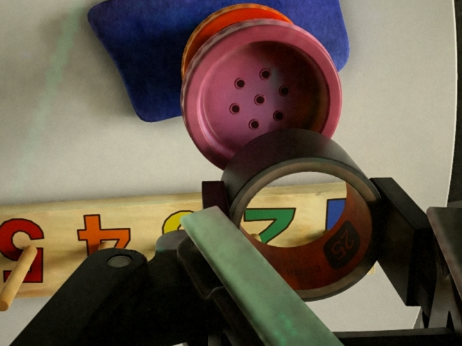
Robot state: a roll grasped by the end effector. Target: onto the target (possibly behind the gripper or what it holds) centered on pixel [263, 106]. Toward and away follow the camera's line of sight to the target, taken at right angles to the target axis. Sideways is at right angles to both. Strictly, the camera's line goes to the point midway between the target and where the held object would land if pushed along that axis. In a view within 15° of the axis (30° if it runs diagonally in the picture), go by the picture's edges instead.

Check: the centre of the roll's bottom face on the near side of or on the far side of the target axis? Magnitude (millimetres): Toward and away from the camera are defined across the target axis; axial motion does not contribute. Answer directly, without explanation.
30.3 mm to the far side
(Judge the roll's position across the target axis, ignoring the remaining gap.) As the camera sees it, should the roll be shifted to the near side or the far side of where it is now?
the near side
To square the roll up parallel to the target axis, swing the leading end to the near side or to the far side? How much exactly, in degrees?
0 degrees
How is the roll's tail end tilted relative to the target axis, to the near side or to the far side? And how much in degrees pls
0 degrees
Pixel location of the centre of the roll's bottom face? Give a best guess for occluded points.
(289, 195)
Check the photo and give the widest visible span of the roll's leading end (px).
143
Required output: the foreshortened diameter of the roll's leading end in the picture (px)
129
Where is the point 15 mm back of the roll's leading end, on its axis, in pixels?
(298, 216)
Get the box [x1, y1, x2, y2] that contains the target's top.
[184, 26, 342, 179]
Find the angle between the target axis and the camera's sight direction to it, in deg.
17
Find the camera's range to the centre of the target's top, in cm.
17.0 cm
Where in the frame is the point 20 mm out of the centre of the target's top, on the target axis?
(272, 125)
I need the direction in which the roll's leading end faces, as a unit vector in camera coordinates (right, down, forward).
[-0.04, -0.35, 0.94]
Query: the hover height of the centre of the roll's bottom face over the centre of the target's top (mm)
2.6
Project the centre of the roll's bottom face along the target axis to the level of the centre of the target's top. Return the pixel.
(287, 192)
